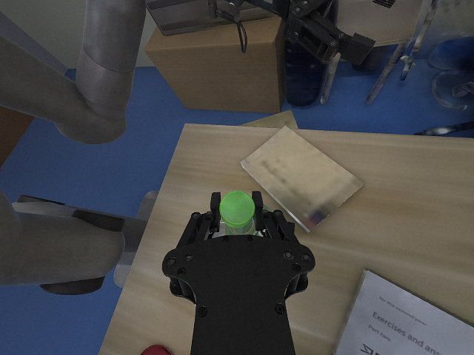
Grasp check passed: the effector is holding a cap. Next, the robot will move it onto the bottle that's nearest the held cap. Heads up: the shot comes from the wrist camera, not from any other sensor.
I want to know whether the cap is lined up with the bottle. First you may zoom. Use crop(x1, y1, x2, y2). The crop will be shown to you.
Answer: crop(180, 150, 280, 250)
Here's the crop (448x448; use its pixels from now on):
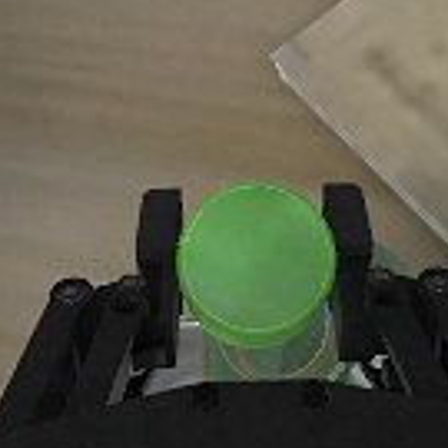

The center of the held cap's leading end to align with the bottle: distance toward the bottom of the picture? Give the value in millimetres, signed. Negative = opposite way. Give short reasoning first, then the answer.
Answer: Leading end at (254, 272), bottle at (273, 321)
Gap along the axis ≈ 4.7 mm
Pushed straight on, it lands at (260, 277)
Its miss has a component of 45.3 px toward the top of the picture
Scale that way ≈ 4.9 px/mm
Offset = 45.3 / 4.9 = 9.2 mm
So: 9.2

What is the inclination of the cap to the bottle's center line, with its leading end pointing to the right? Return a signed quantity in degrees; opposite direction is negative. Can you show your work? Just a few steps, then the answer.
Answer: Leading end at (254, 272)
10 mm back along its center line: (254, 263)
If it were straight, that would be at (241, 262)
The difference has a component of 12.7 px to the right
At about 5.04 px/mm, that's 12.7 / 5.04 = 2.5 mm
Its tail end leans asin(2.5 / 10) = 14° that way, so its leading end points to the left
So: -14

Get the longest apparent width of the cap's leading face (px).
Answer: 149 px

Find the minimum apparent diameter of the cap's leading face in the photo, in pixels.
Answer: 148 px

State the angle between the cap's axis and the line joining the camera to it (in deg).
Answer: 10°
